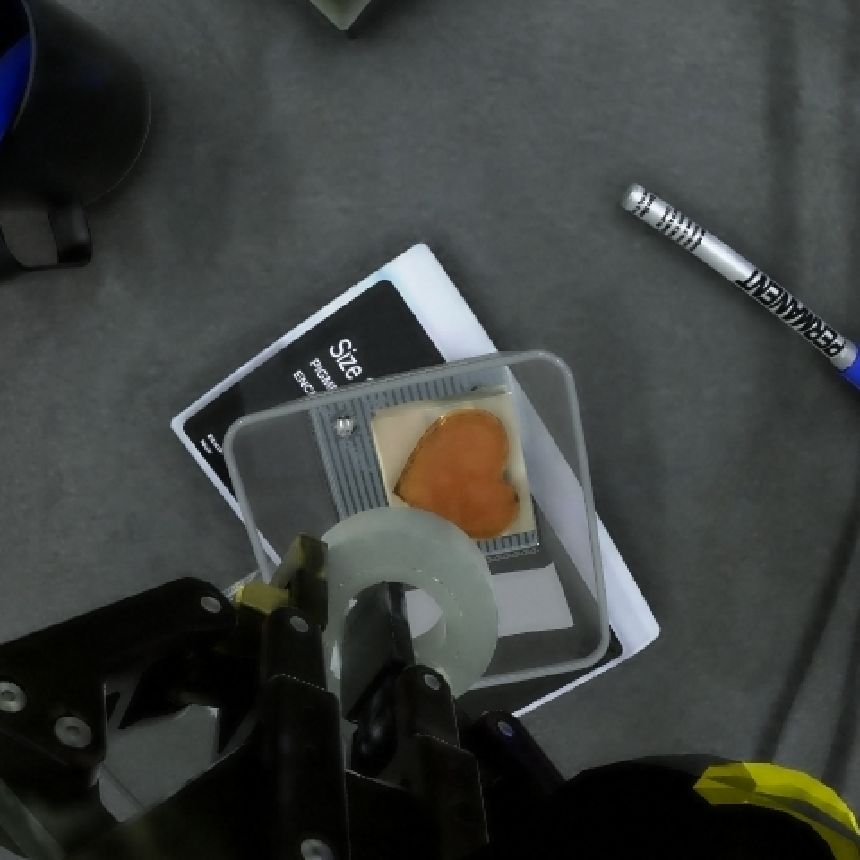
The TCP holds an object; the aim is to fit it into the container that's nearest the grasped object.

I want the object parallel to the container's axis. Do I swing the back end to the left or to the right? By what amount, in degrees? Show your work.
Leading end at [396, 597]
10 mm back along its center line: [394, 614]
If it were straight, that would be at [394, 614]
The difference has a component of 0.0 px to the right
At about 3.77 px/mm, that's 0.0 / 3.77 = 0.0 mm
Its back end leans asin(0.0 / 10) = 0° that way
=> 0 degrees

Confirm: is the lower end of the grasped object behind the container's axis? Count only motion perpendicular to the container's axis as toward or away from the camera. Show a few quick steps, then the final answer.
Leading end at [396, 597], container at [426, 550]
Gap along the axis ≈ 11.6 mm
Pushed straight in, it lands at [398, 579]
Its miss has a component of 30.6 px away from the viewer
Scale that way ≈ 3.16 px/mm
Offset = 30.6 / 3.16 = 9.7 mm
=> yes

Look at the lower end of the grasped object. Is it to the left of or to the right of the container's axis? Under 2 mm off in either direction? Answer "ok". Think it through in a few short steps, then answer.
Leading end at [396, 597], container at [426, 550]
Gap along the axis ≈ 11.6 mm
Pushed straight in, it lands at [398, 579]
Its miss has a component of 26.1 px to the left
Scale that way ≈ 3.45 px/mm
Offset = 26.1 / 3.45 = 7.6 mm
=> left
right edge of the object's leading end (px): [493, 603]
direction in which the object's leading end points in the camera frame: [0.10, -0.37, 0.92]
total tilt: 1 degree
